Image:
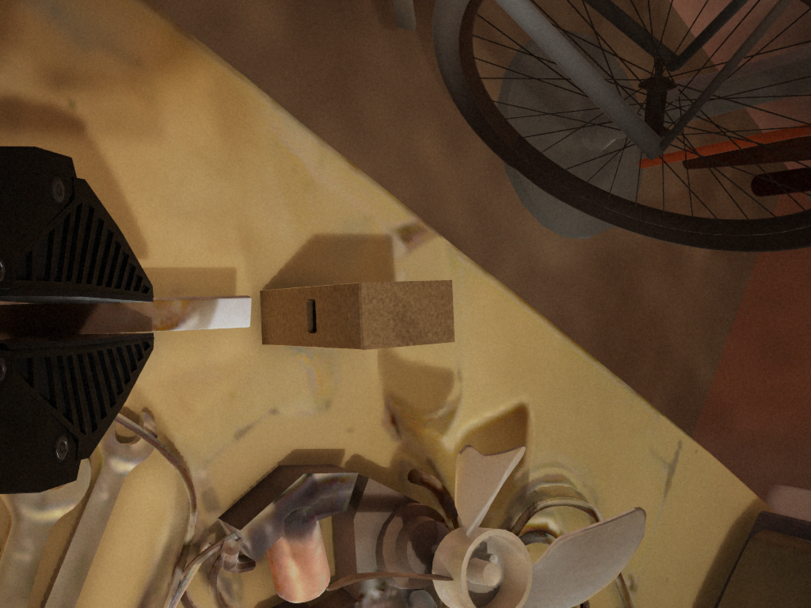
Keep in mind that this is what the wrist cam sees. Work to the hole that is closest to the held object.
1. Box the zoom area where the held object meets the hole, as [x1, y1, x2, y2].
[170, 170, 430, 430]
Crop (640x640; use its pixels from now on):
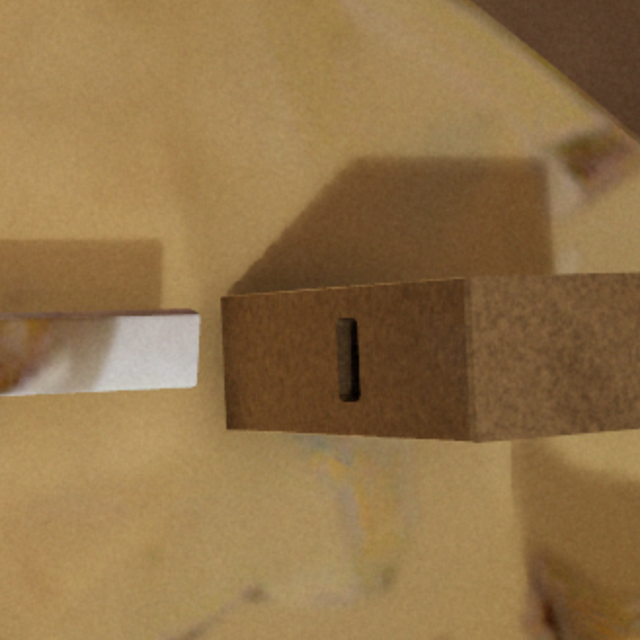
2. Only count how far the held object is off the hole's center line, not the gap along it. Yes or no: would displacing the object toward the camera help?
Yes
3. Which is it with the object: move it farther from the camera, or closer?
Move it closer to the camera, 3 mm.
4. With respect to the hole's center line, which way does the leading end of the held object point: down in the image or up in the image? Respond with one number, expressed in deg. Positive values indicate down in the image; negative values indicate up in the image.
0
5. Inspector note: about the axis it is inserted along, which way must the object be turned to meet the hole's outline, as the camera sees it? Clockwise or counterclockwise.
counterclockwise
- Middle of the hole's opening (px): x=348, y=360
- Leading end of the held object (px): x=191, y=347
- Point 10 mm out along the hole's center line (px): x=277, y=363
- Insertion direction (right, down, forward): [0.81, -0.04, 0.59]
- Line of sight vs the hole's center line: 61°
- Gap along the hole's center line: 20 mm
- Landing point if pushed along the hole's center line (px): x=336, y=340
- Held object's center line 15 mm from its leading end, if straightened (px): x=74, y=353
